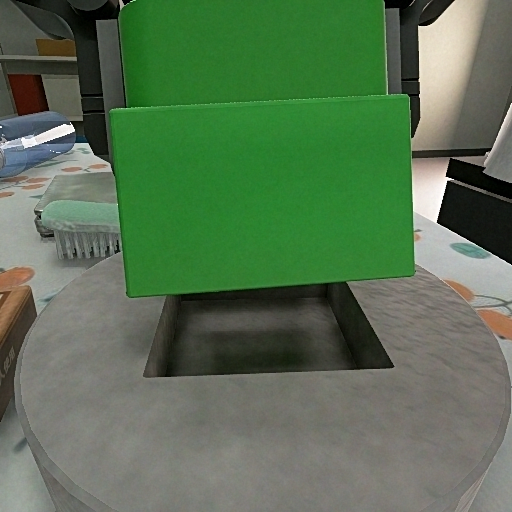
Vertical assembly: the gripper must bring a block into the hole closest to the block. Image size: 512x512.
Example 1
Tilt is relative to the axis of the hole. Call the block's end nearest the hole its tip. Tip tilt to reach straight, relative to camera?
22° away from the camera.
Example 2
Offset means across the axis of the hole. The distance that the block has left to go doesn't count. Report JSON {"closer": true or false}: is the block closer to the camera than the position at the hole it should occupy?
{"closer": true}
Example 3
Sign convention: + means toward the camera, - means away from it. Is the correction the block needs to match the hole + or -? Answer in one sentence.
The correction is -.
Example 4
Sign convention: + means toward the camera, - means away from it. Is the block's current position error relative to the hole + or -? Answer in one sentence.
The error is +.
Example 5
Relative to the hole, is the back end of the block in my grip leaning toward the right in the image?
No
